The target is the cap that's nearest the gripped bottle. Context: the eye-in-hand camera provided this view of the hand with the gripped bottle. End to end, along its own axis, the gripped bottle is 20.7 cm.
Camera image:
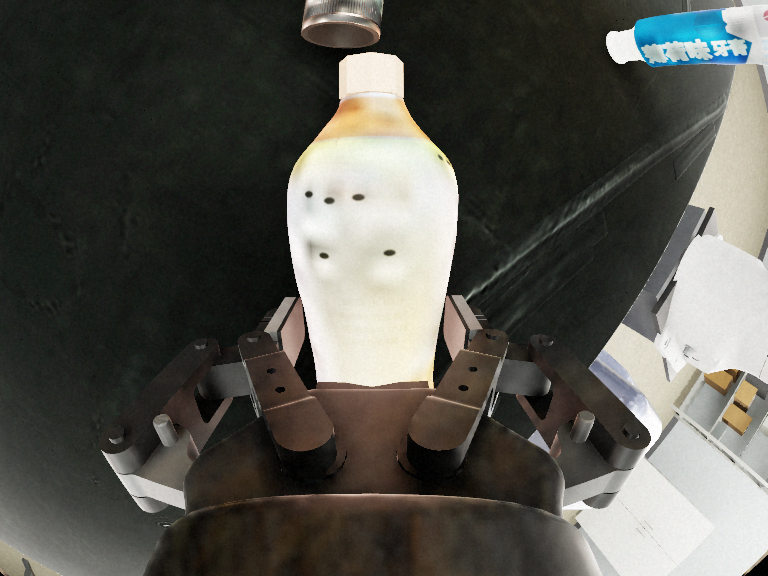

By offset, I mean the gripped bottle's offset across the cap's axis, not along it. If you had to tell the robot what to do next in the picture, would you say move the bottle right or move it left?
I'd say move it left.

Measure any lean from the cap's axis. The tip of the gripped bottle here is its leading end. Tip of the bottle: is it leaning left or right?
Left.

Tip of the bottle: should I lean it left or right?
Right.
